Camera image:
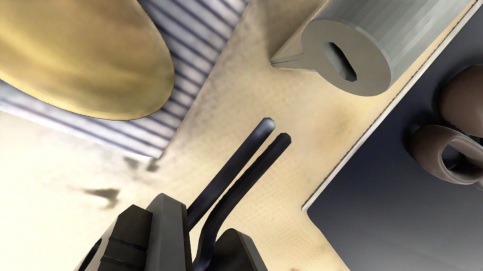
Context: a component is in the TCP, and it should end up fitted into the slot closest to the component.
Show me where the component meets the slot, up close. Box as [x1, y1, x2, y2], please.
[180, 31, 420, 271]
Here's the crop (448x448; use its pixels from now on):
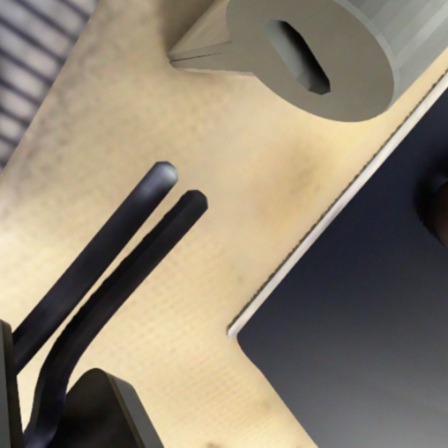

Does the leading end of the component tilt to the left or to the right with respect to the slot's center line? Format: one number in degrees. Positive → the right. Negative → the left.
-1

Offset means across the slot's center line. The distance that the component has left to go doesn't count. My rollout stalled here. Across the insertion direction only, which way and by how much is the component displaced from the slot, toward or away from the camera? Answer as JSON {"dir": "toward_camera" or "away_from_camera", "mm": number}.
{"dir": "away_from_camera", "mm": 2.3}

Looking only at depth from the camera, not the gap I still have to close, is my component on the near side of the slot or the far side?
It's on the far side.

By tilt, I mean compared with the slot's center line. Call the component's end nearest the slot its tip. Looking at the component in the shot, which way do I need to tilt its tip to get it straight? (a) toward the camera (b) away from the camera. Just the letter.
a

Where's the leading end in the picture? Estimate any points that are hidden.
[188, 179]

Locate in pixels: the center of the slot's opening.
[298, 59]

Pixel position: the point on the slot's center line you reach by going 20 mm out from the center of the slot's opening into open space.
[203, 162]

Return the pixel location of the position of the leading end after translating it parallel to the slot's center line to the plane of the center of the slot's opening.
[293, 65]

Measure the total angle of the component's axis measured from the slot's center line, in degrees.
4°
